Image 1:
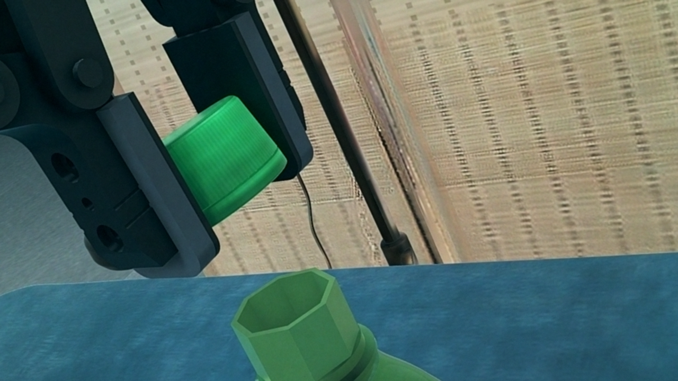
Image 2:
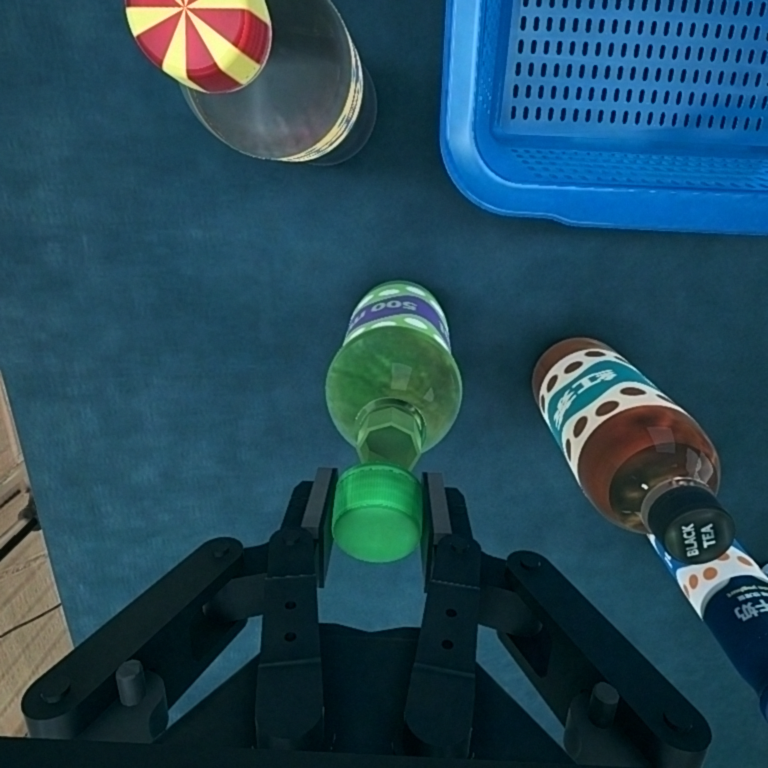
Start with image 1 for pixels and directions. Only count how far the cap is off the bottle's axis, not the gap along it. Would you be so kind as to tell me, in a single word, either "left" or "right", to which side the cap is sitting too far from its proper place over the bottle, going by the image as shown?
left
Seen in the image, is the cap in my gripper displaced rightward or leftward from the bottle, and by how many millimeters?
Leftward, 1 mm
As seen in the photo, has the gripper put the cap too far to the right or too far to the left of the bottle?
It has put it too far to the left.
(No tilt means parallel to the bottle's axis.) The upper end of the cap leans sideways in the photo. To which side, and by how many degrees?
Left, 9.6°
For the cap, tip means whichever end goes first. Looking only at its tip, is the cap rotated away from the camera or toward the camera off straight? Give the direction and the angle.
Toward the camera, 10.5°
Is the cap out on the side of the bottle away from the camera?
Yes
